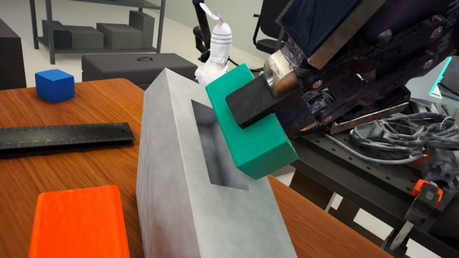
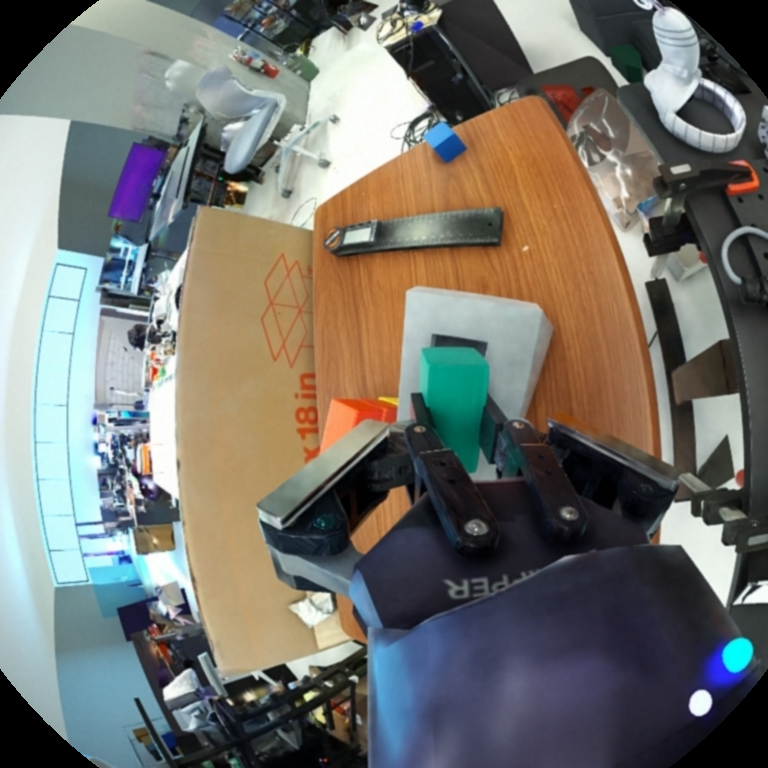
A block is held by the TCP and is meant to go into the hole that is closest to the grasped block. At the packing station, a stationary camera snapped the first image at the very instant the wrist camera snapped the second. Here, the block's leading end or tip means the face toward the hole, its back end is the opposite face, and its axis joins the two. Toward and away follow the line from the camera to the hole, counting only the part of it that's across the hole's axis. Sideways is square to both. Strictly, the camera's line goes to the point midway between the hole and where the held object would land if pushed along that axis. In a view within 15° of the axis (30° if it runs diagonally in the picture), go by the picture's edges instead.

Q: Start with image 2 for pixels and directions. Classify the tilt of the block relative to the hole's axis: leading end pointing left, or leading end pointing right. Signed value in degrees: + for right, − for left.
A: -18
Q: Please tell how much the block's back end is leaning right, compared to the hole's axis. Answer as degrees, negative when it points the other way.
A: 18
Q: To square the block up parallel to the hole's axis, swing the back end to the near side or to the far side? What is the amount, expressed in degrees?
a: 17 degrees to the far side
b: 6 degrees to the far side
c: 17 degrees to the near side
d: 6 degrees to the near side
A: b
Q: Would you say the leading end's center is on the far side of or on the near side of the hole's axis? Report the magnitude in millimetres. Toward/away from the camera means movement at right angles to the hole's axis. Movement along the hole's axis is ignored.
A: 2 mm to the far side
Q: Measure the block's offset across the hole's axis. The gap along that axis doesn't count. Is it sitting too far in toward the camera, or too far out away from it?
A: Too far out away from it
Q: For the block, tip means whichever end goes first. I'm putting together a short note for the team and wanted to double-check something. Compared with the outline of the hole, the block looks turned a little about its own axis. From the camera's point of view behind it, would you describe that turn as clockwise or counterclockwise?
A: Counterclockwise
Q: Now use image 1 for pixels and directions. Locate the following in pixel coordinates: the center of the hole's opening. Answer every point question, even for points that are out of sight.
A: (218, 142)
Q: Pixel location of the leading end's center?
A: (229, 132)
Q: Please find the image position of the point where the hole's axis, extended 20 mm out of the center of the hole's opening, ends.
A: (240, 124)
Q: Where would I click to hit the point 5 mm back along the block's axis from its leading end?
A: (236, 128)
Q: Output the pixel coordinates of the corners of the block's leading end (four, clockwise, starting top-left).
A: (203, 85), (224, 106), (255, 181), (236, 168)
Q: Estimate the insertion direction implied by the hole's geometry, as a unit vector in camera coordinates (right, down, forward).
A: [-0.68, 0.57, 0.47]
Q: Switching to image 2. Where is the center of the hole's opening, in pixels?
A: (452, 389)
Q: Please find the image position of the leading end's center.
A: (444, 399)
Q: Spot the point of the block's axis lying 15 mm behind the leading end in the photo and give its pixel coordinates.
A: (449, 411)
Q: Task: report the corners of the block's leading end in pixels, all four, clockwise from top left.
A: (419, 346), (473, 346), (464, 444), (416, 446)
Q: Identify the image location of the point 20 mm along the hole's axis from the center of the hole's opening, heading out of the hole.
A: (447, 404)
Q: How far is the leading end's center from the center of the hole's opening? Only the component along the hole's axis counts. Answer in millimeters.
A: 12 mm
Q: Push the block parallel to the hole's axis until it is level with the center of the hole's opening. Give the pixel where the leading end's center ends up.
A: (447, 390)
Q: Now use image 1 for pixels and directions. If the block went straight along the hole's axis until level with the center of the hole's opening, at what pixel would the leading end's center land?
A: (215, 143)
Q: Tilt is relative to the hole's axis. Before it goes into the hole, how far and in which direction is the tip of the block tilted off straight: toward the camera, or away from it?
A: 16° toward the camera
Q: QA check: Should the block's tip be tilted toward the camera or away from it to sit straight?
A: The tip should be tilted 16° away from the camera.
